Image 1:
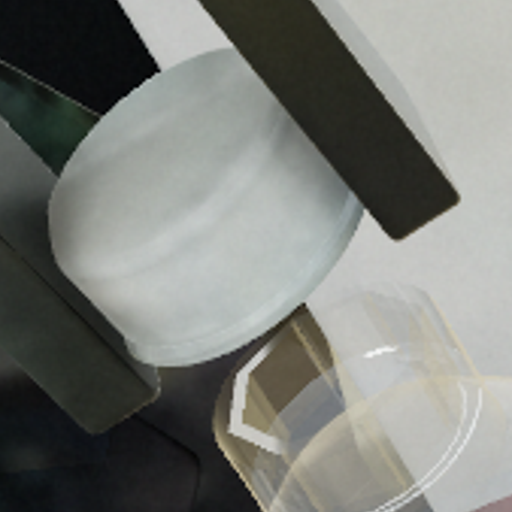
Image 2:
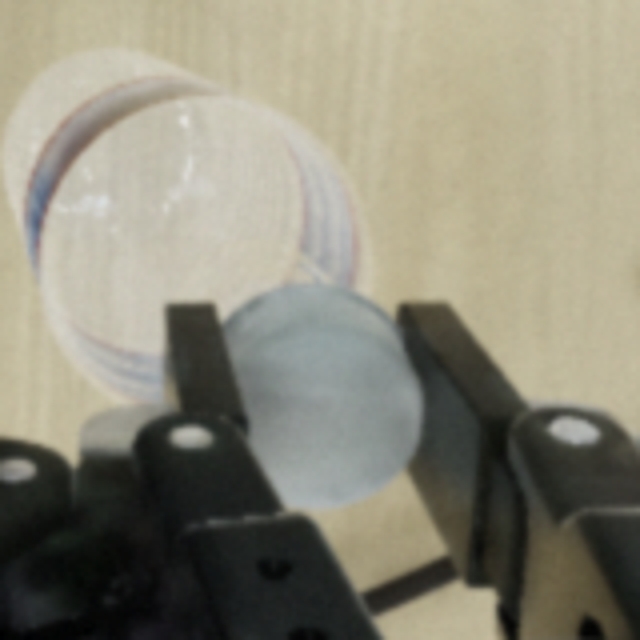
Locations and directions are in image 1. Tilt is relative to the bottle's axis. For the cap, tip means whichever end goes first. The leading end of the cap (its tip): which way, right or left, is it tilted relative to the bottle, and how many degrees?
Right, 8°
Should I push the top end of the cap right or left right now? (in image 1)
Right
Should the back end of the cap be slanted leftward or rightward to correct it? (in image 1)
It should be slanted rightward.
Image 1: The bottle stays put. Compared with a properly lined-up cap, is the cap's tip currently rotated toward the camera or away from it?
The tip is rotated 5° away from the camera.
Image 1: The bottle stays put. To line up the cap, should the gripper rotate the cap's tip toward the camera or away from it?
Rotate the tip 5° toward the camera.
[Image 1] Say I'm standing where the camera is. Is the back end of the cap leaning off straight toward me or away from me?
Toward
